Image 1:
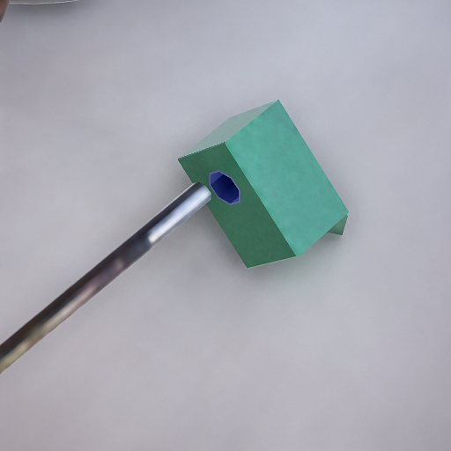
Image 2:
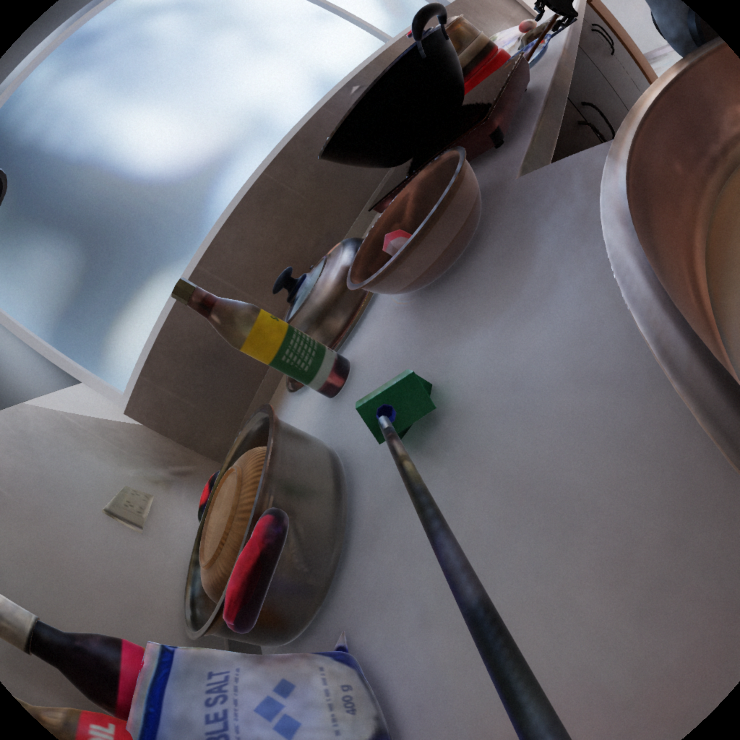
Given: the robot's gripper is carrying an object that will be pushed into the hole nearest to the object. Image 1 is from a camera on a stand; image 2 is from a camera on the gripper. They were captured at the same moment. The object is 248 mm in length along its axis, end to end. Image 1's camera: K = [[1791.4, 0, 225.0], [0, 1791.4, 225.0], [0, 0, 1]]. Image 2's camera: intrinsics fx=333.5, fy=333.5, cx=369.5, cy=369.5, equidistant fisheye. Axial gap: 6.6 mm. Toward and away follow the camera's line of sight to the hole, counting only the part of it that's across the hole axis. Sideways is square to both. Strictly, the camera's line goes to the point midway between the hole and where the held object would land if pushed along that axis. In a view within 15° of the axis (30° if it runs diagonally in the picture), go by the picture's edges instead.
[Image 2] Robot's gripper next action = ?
Move the object 2 mm right and 3 mm toward the top of the picture. Then push it straight in.
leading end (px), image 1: x=203, y=190
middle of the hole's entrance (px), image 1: x=224, y=187
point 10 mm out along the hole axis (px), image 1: x=204, y=203
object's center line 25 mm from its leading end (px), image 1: x=152, y=232
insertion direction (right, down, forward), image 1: [0.65, -0.54, 0.53]
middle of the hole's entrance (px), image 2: x=386, y=414
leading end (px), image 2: x=383, y=421
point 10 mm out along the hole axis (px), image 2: x=387, y=417
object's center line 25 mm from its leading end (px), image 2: x=388, y=431
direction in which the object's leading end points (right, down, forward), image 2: [-0.07, -0.08, 0.99]
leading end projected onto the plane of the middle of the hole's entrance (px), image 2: x=382, y=419
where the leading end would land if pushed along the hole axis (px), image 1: x=216, y=179
